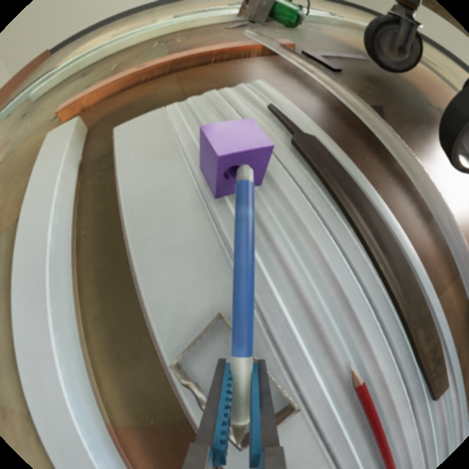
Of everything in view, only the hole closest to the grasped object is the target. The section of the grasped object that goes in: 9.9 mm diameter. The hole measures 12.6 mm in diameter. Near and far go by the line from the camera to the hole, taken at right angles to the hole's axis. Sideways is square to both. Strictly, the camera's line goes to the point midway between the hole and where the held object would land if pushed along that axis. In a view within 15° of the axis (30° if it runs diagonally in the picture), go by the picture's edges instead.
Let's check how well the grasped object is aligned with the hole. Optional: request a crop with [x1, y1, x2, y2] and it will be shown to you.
[180, 120, 310, 250]
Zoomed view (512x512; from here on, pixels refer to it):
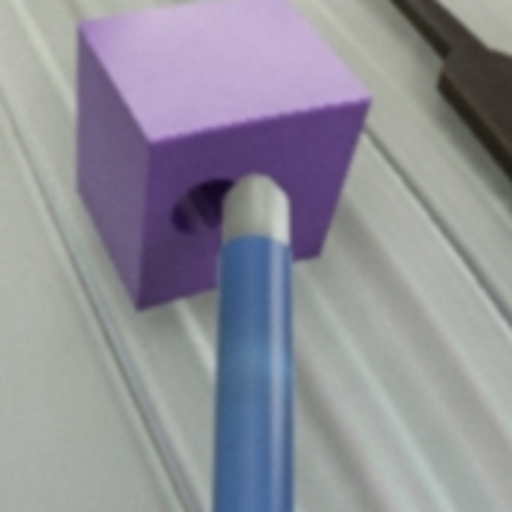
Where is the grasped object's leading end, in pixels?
(255, 185)
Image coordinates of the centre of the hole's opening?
(206, 207)
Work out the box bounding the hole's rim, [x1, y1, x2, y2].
[171, 179, 241, 233]
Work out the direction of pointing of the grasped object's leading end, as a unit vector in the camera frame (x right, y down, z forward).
[0.03, -0.95, 0.33]
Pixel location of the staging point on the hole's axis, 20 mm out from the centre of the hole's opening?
(260, 295)
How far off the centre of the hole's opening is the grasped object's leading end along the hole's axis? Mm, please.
13 mm
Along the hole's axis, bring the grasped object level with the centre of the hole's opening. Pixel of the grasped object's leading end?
(218, 130)
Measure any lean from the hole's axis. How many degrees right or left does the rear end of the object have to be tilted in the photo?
26° right.
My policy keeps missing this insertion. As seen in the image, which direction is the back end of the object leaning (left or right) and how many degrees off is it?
Left, 26 degrees
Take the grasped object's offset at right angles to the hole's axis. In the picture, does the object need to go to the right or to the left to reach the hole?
It needs to go to the left.
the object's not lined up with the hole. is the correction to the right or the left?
to the left
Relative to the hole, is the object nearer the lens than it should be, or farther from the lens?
Nearer
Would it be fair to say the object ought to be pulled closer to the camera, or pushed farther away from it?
pushed
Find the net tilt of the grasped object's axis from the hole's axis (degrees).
27°
